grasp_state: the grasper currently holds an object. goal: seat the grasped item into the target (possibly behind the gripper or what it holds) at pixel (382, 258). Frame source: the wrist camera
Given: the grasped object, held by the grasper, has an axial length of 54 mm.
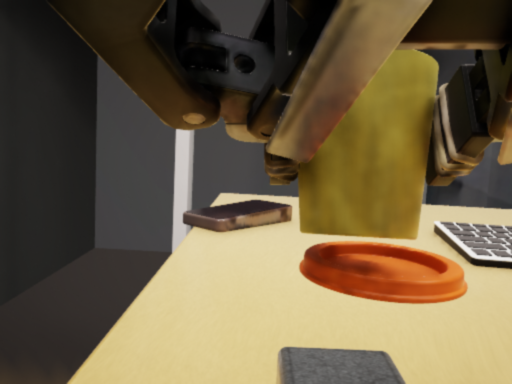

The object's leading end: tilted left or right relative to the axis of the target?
right
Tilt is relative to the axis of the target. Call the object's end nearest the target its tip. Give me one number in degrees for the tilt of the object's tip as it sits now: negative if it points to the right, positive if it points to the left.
-2°
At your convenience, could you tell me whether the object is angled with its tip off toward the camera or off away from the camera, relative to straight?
Toward
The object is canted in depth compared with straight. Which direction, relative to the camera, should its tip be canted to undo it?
Away from the camera
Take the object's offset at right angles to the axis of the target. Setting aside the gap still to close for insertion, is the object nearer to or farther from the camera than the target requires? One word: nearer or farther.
nearer
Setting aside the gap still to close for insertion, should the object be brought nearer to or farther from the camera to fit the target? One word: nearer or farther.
farther
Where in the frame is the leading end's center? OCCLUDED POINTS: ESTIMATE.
x=357, y=236
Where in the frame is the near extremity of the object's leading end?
x=355, y=236
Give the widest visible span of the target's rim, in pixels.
127
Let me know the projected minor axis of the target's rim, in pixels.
29
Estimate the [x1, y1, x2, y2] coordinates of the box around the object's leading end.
[299, 233, 417, 240]
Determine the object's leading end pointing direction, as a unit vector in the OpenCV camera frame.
[-0.06, 1.00, -0.08]
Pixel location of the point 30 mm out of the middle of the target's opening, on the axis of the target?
x=390, y=164
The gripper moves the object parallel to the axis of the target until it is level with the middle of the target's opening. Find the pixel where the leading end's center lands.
x=355, y=258
